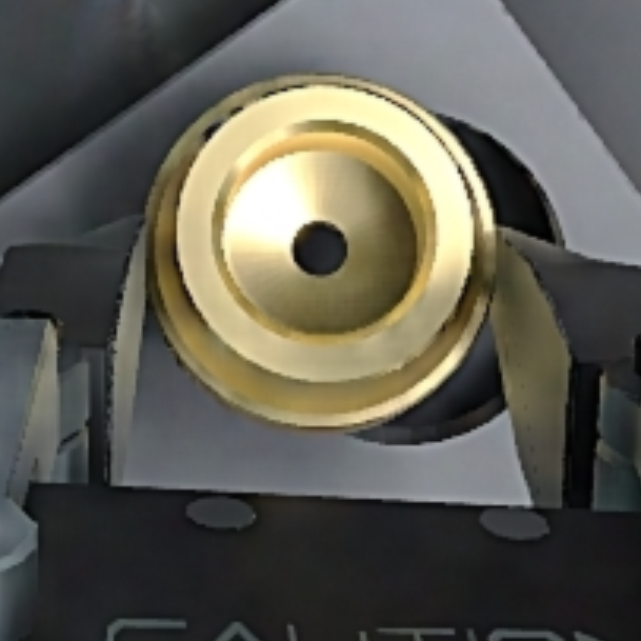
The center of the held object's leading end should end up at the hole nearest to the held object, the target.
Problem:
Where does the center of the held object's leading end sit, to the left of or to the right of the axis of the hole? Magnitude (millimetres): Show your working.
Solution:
Leading end at (314, 264), hole at (400, 275)
Gap along the axis ≈ 9.2 mm
Pushed straight in, it lands at (317, 259)
Its miss has a component of 83.0 px to the left
Scale that way ≈ 8.04 px/mm
Offset = 83.0 / 8.04 = 10.3 mm
Answer: 10.3 mm left
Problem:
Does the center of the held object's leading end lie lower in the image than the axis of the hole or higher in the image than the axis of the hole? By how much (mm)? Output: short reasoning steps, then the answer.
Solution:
Leading end at (314, 264), hole at (400, 275)
Gap along the axis ≈ 9.2 mm
Pushed straight in, it lands at (317, 259)
Its miss has a component of 16.0 px toward the top of the picture
Scale that way ≈ 8.1 px/mm
Offset = 16.0 / 8.1 = 2.0 mm
Answer: 2.0 mm higher
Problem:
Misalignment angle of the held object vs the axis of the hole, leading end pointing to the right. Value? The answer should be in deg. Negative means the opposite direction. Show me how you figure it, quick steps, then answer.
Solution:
Leading end at (314, 264)
20 mm back along its center line: (321, 240)
If it were straight, that would be at (308, 275)
The difference has a component of 13.7 px to the right
At about 9.09 px/mm, that's 13.7 / 9.09 = 1.5 mm
Its back end leans asin(1.5 / 20) = 4° that way, so its leading end points to the left
Answer: -4
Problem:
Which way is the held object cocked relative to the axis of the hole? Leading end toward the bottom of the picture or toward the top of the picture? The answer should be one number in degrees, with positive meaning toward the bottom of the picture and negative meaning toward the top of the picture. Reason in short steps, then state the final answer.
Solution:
Leading end at (314, 264)
20 mm back along its center line: (321, 240)
If it were straight, that would be at (308, 275)
The difference has a component of 34.8 px toward the top of the picture
At about 9.17 px/mm, that's 34.8 / 9.17 = 3.8 mm
Its back end leans asin(3.8 / 20) = 11° that way, so its leading end points toward the bottom of the picture
Answer: 11
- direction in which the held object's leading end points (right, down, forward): [0.00, 0.27, 0.96]
